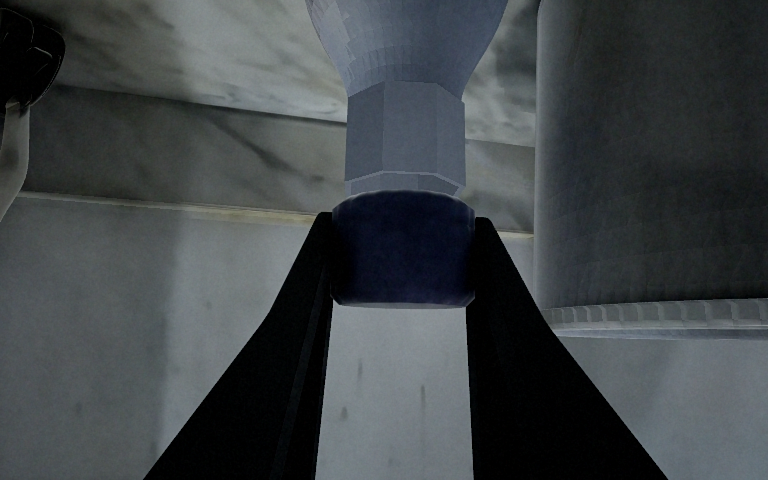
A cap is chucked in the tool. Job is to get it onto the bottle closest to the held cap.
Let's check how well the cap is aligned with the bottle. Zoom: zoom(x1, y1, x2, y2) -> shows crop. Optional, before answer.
zoom(300, 110, 510, 320)
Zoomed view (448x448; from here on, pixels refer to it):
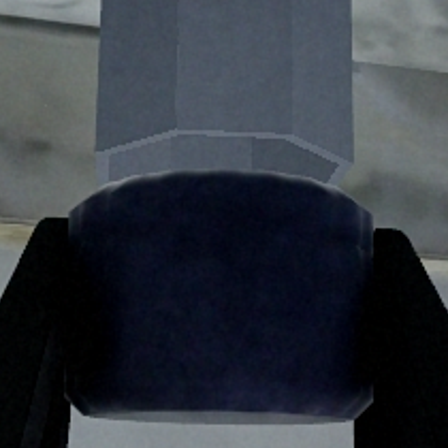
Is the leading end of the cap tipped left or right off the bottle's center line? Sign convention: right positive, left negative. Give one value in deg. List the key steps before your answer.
Leading end at (220, 207)
20 mm back along its center line: (217, 382)
If it were straight, that would be at (216, 381)
The difference has a component of 0.8 px right
At about 9.06 px/mm, that's 0.8 / 9.06 = 0.1 mm
Its rear end leans asin(0.1 / 20) = 0° that way
=> 0
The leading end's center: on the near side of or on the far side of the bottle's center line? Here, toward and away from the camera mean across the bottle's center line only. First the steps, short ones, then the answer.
Leading end at (220, 207), bottle at (219, 175)
Gap along the axis ≈ 2.5 mm
Pushed straight on, it lands at (220, 186)
Its miss has a component of 11.6 px to the far side
Scale that way ≈ 2.71 px/mm
Offset = 11.6 / 2.71 = 4.3 mm
=> Far side
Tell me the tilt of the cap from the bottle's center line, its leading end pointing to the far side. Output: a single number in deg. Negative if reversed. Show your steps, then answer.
Leading end at (220, 207)
20 mm back along its center line: (217, 382)
If it were straight, that would be at (216, 381)
The difference has a component of 0.4 px to the far side
At about 1.01 px/mm, that's 0.4 / 1.01 = 0.4 mm
Its rear end leans asin(0.4 / 20) = 1° that way, so its leading end points to the near side
=> -1
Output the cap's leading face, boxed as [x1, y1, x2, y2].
[75, 163, 366, 240]
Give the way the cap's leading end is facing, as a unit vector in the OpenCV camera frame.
[0.02, -0.98, 0.19]
